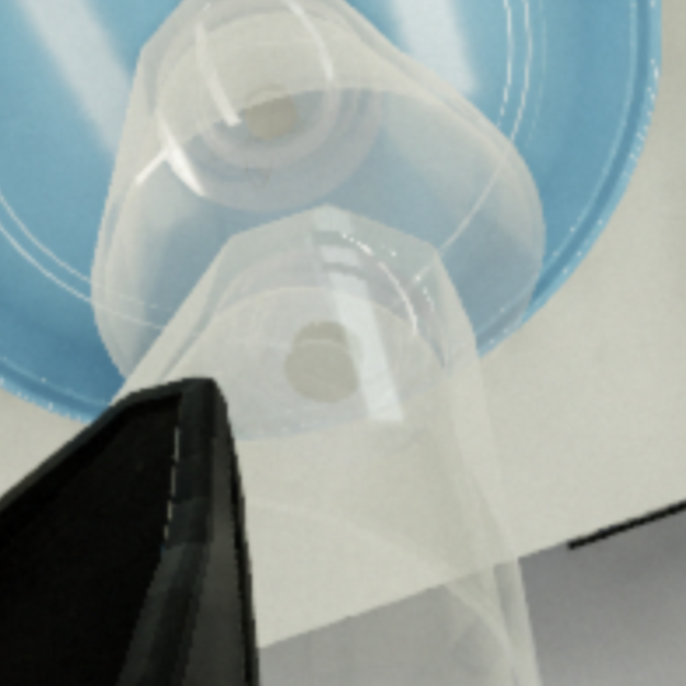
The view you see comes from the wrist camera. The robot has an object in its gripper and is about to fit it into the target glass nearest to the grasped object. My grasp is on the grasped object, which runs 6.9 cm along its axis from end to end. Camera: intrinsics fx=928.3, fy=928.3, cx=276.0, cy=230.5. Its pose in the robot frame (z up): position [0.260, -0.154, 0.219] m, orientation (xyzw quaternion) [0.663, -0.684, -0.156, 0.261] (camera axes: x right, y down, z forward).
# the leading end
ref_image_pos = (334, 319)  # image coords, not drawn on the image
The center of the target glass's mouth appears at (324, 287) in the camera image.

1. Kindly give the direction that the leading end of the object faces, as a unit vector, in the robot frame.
[-0.04, -0.33, -0.94]
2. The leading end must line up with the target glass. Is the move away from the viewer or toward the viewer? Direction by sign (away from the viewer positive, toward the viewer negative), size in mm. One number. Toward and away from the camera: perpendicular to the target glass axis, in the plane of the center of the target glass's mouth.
-1.0
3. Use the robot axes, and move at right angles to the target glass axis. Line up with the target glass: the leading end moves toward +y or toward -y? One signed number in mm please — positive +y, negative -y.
0.3
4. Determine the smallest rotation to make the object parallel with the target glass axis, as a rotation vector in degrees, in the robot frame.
[19, -2, 0]
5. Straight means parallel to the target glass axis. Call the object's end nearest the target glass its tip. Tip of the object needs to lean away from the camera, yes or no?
No
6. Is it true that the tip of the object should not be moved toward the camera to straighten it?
No
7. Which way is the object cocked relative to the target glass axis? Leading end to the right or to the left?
right
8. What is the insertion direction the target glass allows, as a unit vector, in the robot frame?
[0.00, 0.00, -1.00]
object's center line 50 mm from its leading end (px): (281, 554)
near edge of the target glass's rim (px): (265, 101)
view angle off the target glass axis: 40°
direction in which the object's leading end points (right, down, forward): [0.19, -0.52, 0.84]
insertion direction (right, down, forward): [-0.15, -0.56, 0.82]
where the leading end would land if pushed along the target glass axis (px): (325, 291)
